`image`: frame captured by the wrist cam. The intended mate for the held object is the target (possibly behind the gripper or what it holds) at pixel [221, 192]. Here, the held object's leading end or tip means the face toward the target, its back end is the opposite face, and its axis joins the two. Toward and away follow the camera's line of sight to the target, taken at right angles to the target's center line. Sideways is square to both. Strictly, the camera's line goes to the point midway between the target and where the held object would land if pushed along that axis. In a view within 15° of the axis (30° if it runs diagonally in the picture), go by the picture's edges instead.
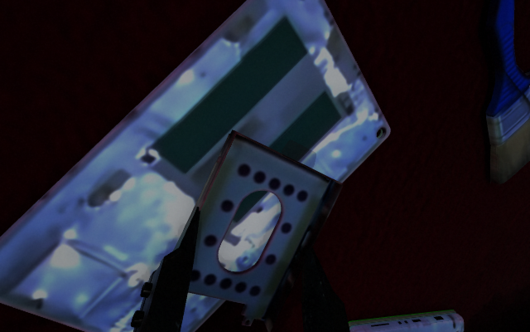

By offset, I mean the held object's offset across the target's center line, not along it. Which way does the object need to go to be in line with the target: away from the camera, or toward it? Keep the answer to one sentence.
It needs to go toward the camera.
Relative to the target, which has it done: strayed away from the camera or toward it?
away
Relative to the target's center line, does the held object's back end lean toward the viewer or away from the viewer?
toward
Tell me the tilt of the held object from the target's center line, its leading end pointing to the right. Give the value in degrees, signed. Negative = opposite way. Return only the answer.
0
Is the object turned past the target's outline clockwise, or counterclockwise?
counterclockwise
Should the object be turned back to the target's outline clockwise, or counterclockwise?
clockwise
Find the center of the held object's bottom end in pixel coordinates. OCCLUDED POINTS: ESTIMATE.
(246, 239)
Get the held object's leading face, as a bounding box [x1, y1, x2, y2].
[146, 128, 335, 328]
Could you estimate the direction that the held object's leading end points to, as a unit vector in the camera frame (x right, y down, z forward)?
[-0.31, -0.21, 0.93]
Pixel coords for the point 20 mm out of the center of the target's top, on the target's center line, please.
(230, 209)
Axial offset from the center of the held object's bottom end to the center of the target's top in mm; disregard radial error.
11 mm
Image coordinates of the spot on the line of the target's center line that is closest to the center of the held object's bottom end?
(225, 201)
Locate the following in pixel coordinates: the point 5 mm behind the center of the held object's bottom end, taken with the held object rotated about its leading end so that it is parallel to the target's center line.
(249, 244)
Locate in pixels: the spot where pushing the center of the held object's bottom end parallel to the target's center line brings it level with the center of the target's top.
(241, 229)
